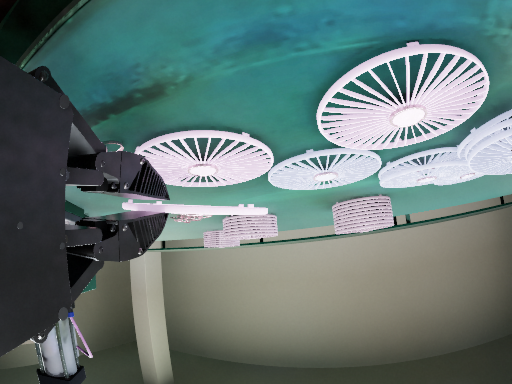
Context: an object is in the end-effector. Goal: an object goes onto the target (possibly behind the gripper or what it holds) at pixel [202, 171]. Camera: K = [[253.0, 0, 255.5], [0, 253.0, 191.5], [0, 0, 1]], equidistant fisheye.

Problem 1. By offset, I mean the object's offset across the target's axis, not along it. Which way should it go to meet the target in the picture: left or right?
Right

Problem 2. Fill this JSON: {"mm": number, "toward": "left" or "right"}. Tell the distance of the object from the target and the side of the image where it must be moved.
{"mm": 7.8, "toward": "right"}

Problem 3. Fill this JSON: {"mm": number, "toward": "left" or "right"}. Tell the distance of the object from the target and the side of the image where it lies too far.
{"mm": 7.8, "toward": "left"}

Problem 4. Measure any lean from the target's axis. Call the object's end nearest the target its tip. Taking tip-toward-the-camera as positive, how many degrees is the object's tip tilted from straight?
11.7 degrees

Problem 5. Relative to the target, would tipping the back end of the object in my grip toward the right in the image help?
Yes

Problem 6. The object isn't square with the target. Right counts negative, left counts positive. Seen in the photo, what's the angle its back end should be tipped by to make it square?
-3.1°

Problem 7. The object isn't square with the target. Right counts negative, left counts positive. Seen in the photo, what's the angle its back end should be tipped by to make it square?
-3.1°
